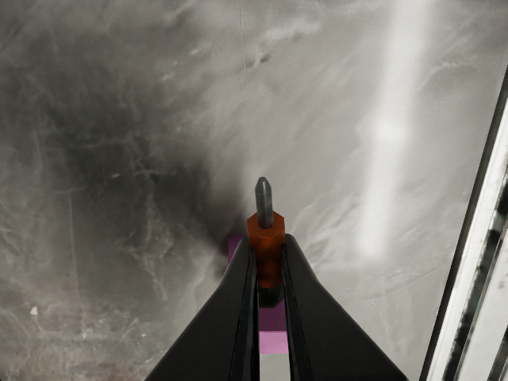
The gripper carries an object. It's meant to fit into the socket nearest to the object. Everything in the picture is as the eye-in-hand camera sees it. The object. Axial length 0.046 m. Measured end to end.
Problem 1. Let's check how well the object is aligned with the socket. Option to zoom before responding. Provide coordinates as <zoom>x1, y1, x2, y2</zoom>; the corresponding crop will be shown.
<zoom>200, 140, 400, 340</zoom>
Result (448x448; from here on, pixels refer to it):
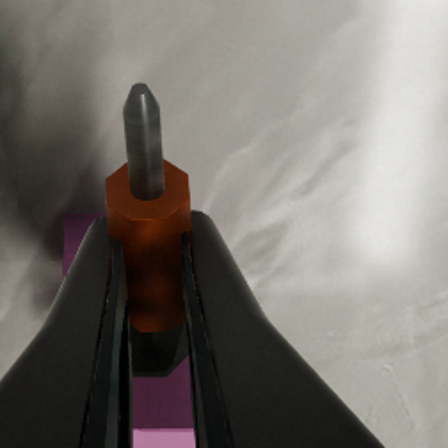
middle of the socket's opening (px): x=146, y=333
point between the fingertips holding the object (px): x=152, y=255
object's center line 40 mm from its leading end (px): x=142, y=119
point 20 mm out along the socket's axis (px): x=154, y=287
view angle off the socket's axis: 21 degrees
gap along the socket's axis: 20.2 mm
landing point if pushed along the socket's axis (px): x=147, y=346
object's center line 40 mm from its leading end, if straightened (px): x=178, y=181
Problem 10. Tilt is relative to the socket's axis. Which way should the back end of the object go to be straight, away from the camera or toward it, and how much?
Toward the camera, 13 degrees.
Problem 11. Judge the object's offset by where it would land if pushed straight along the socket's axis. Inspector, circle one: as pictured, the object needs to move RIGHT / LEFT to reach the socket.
Left
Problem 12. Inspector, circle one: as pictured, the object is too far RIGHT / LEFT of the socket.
Right
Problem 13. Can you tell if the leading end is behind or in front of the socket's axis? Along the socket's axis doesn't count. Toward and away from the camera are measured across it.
in front
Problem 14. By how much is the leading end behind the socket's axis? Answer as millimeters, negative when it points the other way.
-2.4
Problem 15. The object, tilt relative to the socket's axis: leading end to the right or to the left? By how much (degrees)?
right, 9 degrees
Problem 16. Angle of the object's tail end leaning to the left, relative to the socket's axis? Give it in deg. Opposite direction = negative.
9
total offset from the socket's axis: 2.5 mm
